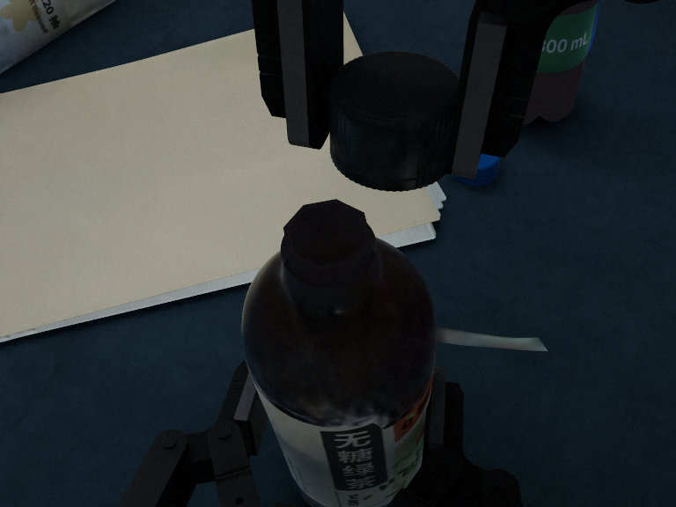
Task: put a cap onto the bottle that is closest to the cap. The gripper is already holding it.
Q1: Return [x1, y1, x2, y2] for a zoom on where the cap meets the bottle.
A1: [220, 10, 550, 340]
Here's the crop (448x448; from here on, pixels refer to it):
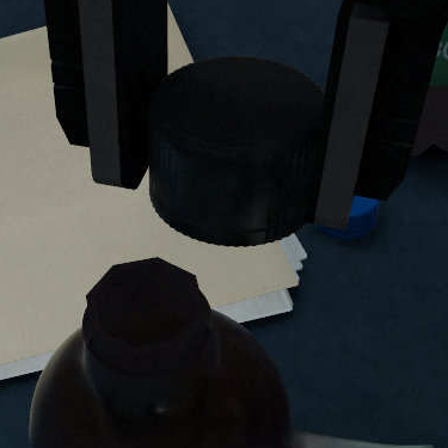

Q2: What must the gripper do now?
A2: Swing the cap's tail end 3 degrees left and 9 degrees to the near side, pivoting on its bottom. Shift the cap 17.7 mm left and 2.1 mm to the near side. Then push it straight on.
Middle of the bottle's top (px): (145, 303)
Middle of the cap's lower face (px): (233, 192)
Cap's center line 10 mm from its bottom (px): (236, 144)
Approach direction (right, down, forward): [0.06, 0.58, 0.81]
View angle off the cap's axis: 53 degrees
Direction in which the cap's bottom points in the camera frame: [0.00, 0.69, 0.72]
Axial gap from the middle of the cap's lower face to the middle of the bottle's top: 28.0 mm
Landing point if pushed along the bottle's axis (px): (233, 289)
